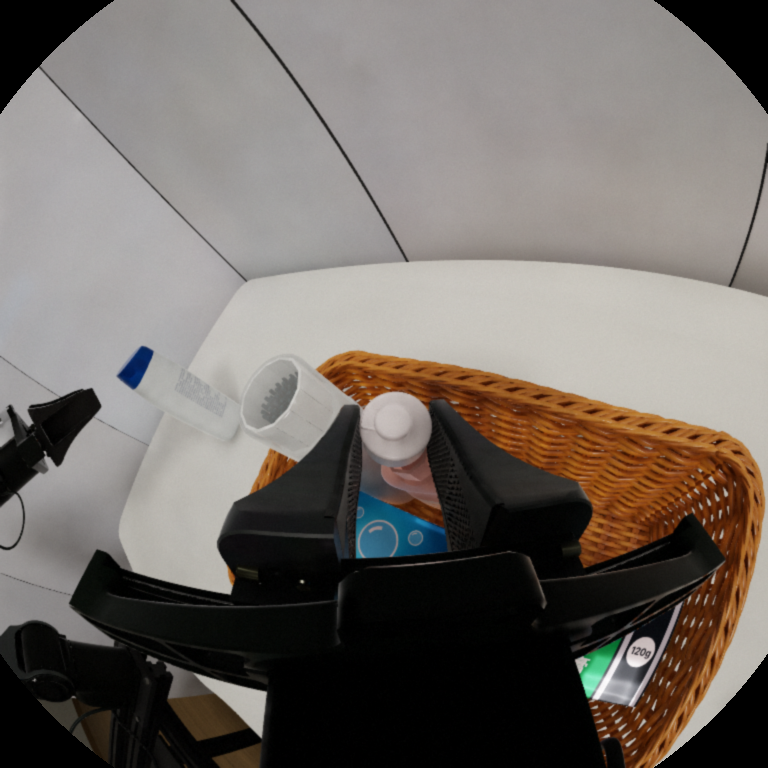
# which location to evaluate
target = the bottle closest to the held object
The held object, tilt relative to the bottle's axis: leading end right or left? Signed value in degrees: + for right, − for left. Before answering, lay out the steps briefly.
Leading end at (394, 435)
10 mm back along its center line: (395, 428)
If it were straight, that would be at (383, 426)
The difference has a component of 11.1 px right
At about 2.57 px/mm, that's 11.1 / 2.57 = 4.3 mm
Its tail end leans asin(4.3 / 10) = 25° that way, so its leading end points left
Final answer: -25

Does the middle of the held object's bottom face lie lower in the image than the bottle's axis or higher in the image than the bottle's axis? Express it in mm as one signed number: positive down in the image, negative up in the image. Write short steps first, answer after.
Leading end at (394, 435), bottle at (405, 451)
Gap along the axis ≈ 11.4 mm
Pushed straight on, it lands at (406, 445)
Its miss has a component of 5.8 px up in the image
Scale that way ≈ 2.25 px/mm
Offset = 5.8 / 2.25 = 2.6 mm
Final answer: -2.6

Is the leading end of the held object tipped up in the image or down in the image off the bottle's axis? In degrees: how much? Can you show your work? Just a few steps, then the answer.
Leading end at (394, 435)
10 mm back along its center line: (395, 428)
If it were straight, that would be at (383, 426)
The difference has a component of 3.1 px down in the image
At about 2.54 px/mm, that's 3.1 / 2.54 = 1.2 mm
Its tail end leans asin(1.2 / 10) = 7° that way, so its leading end points up in the image
Final answer: up, 7 deg
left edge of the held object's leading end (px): (361, 437)
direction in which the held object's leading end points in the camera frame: [0.01, 0.42, 0.91]
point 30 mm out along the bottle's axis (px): (371, 423)
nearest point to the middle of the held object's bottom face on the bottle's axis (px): (394, 442)
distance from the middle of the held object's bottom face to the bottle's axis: 2.6 mm
